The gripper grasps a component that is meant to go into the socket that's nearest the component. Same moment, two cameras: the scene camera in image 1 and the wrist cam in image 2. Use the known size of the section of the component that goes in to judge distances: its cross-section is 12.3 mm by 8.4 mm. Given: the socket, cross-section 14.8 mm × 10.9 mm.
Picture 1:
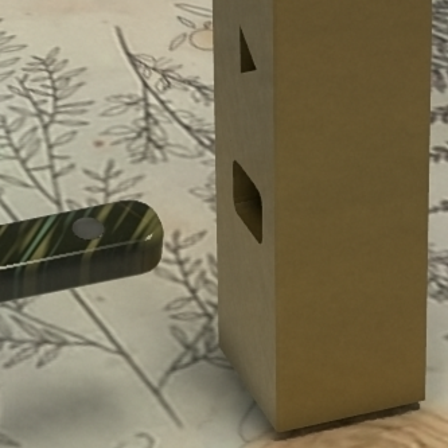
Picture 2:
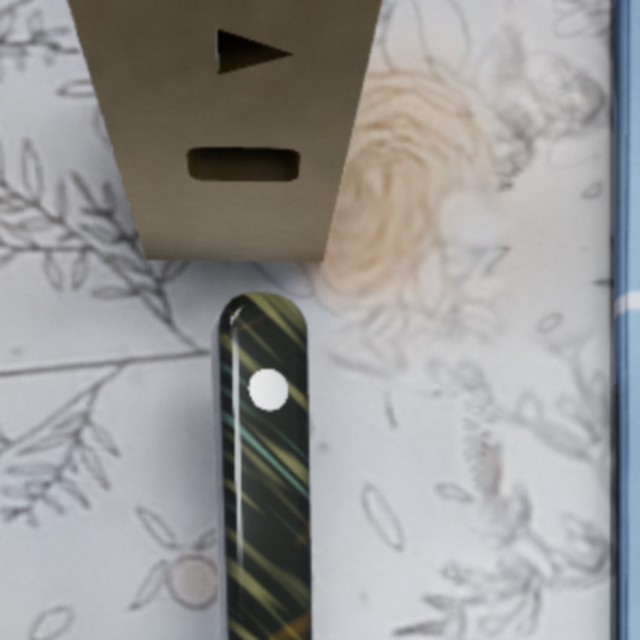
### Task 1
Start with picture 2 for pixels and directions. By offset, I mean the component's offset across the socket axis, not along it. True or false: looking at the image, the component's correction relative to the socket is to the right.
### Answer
False

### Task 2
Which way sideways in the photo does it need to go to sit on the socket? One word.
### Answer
left

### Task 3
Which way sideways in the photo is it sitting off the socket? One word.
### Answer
right

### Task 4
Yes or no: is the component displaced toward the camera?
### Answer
No

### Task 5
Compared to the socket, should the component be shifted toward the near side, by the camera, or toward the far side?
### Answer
Toward the near side, 1.6 mm.
